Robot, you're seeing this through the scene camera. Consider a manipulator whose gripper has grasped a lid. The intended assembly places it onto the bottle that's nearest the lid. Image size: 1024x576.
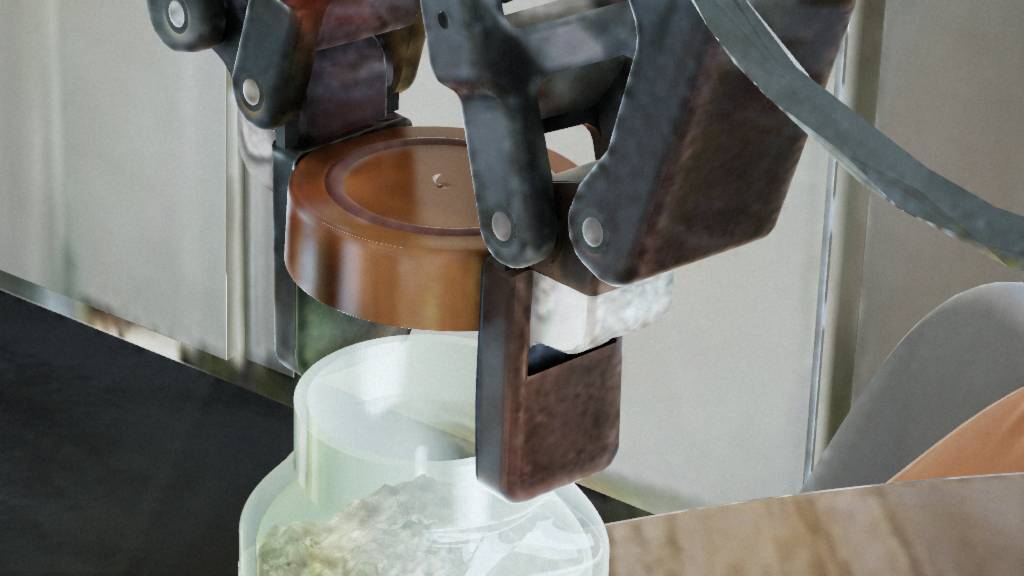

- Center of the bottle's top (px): (426, 399)
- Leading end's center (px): (439, 263)
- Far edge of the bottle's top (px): (427, 333)
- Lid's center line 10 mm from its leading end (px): (443, 199)
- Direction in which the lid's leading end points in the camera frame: [-0.06, 0.90, 0.42]
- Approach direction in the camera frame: [-0.03, 0.88, 0.48]

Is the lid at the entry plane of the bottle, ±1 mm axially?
No
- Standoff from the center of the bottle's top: 2.1 cm
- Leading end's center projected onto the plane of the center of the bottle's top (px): (437, 387)

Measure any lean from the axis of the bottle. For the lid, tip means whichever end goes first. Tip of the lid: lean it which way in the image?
Right

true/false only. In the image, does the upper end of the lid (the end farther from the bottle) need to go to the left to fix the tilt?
true

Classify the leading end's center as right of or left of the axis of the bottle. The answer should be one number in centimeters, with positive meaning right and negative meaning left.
0.2

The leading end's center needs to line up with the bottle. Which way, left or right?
Left

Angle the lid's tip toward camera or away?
away

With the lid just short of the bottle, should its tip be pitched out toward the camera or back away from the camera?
Back away from the camera

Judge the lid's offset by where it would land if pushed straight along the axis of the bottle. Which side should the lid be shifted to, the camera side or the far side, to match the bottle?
The camera side, 3 mm.

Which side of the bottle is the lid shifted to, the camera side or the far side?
The far side, 3 mm.
